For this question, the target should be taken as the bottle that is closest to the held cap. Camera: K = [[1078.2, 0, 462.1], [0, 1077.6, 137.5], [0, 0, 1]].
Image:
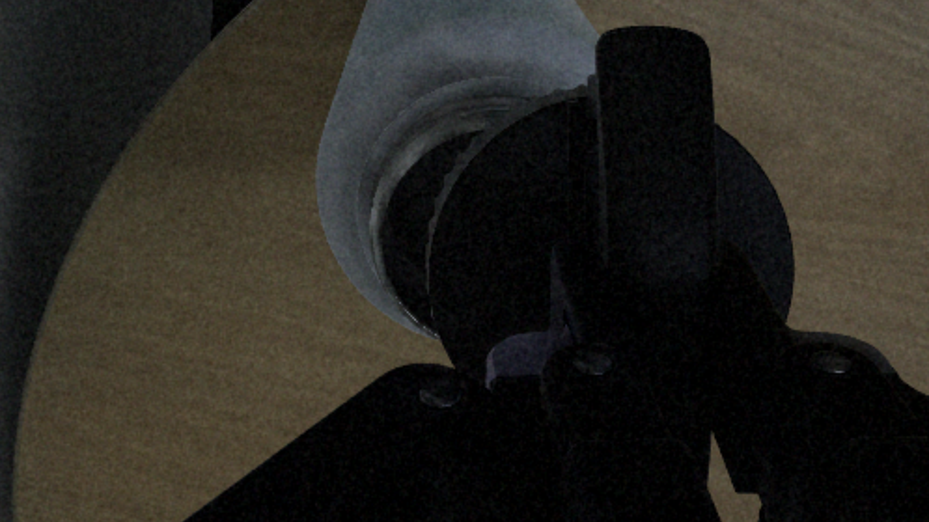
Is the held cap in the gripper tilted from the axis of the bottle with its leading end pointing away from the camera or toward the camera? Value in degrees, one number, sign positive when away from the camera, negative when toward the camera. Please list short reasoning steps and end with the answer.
Leading end at (595, 252)
50 mm back along its center line: (642, 321)
If it were straight, that would be at (640, 376)
The difference has a component of 49.7 px toward the camera
At about 5.6 px/mm, that's 49.7 / 5.6 = 8.9 mm
Its rear end leans asin(8.9 / 50) = 10° that way, so its leading end points away from the camera
Final answer: 10

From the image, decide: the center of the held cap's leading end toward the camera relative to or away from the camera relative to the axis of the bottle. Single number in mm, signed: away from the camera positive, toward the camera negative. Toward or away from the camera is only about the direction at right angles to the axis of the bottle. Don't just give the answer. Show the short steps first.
Leading end at (595, 252), bottle at (498, 242)
Gap along the axis ≈ 23.8 mm
Pushed straight on, it lands at (580, 210)
Its miss has a component of 12.1 px toward the camera
Scale that way ≈ 4.11 px/mm
Offset = 12.1 / 4.11 = 2.9 mm
Final answer: -2.9

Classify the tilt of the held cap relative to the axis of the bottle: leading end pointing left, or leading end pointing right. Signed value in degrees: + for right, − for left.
-3

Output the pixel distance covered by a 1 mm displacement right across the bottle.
4.4

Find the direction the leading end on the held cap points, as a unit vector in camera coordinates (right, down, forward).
[-0.03, -0.11, 0.99]

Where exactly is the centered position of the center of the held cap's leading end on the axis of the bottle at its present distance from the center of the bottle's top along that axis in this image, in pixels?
(504, 287)

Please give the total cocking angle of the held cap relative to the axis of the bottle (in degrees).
11

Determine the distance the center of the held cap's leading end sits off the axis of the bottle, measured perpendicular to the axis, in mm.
20.0
